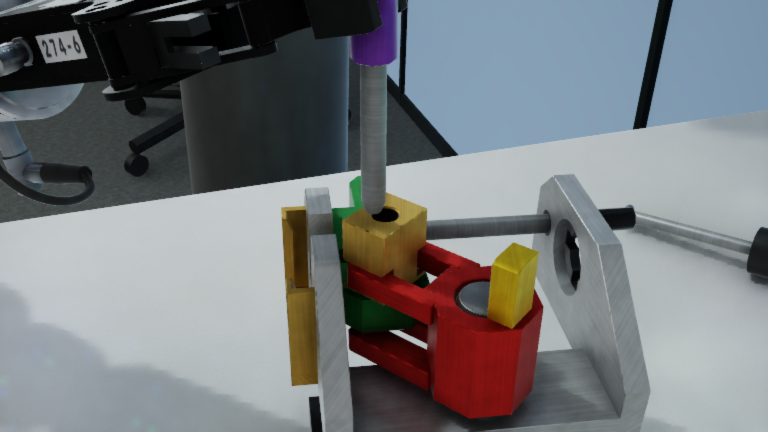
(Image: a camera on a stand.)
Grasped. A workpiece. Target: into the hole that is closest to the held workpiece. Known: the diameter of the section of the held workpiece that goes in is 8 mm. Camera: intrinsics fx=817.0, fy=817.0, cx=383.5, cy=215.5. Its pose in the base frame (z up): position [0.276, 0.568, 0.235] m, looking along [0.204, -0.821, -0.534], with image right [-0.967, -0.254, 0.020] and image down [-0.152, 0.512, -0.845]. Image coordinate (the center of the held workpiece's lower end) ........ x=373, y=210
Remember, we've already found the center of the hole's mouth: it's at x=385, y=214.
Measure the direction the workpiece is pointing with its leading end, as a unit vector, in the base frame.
[-0.02, 0.02, -1.00]

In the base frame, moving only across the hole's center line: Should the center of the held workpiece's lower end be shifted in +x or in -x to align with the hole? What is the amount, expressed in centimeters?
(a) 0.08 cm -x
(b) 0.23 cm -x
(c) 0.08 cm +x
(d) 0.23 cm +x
b

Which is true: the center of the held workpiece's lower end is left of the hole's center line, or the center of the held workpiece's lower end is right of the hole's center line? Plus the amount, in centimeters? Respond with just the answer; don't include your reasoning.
0.39 cm left

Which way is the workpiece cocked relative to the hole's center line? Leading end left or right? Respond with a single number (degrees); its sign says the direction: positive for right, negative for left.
0.8

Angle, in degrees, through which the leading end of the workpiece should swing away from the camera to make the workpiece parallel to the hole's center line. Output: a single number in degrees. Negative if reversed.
1.2

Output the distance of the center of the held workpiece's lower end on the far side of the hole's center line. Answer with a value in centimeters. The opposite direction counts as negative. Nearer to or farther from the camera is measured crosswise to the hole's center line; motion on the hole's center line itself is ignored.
-0.56

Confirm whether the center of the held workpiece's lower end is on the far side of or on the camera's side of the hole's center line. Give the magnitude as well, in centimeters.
0.56 cm to the camera's side

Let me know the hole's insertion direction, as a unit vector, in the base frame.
[0.00, 0.00, -1.00]

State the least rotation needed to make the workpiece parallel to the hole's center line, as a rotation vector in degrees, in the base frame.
[-1, -1, 0]

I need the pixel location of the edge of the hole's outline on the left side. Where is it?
x=371, y=214

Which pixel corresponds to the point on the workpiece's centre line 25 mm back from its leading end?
x=373, y=141

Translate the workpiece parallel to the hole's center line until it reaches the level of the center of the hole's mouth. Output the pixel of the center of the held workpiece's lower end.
x=373, y=223
